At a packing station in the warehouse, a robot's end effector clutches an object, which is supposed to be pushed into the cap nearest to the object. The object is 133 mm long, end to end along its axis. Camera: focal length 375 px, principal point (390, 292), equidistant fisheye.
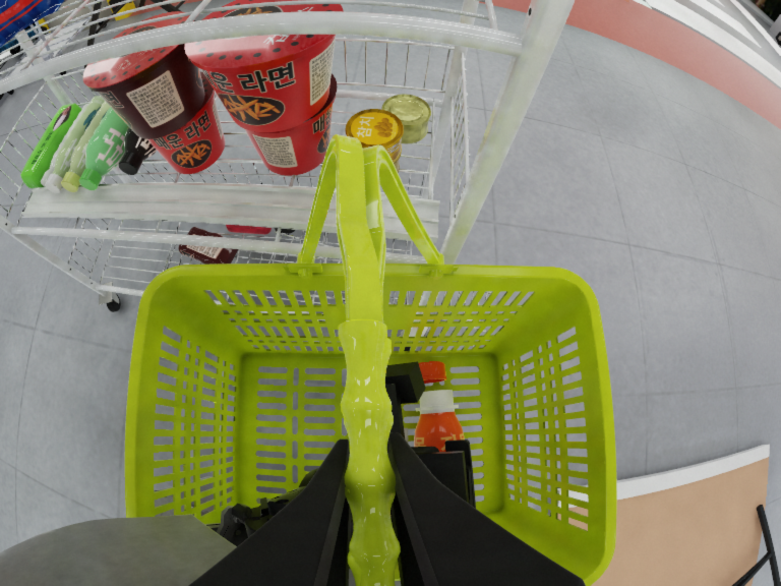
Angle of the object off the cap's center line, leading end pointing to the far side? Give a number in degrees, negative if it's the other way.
0
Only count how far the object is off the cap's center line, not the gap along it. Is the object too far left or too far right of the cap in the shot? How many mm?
Right, 7.1 mm
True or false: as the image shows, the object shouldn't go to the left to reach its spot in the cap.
False
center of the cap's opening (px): (427, 381)
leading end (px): (435, 391)
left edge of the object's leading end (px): (419, 392)
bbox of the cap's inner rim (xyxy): [410, 379, 445, 383]
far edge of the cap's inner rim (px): (428, 383)
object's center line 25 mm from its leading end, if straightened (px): (437, 415)
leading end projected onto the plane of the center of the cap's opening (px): (434, 380)
